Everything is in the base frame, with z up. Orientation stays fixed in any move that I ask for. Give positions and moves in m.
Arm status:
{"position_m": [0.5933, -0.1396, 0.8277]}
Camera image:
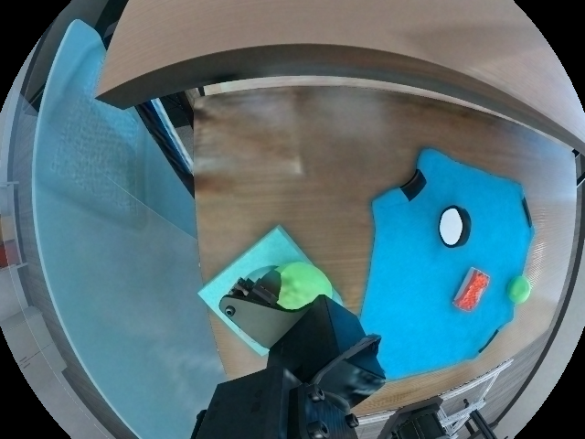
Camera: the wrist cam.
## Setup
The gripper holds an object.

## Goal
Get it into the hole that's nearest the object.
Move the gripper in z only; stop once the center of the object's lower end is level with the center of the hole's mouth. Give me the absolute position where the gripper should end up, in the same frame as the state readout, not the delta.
[0.5933, -0.1396, 0.8250]
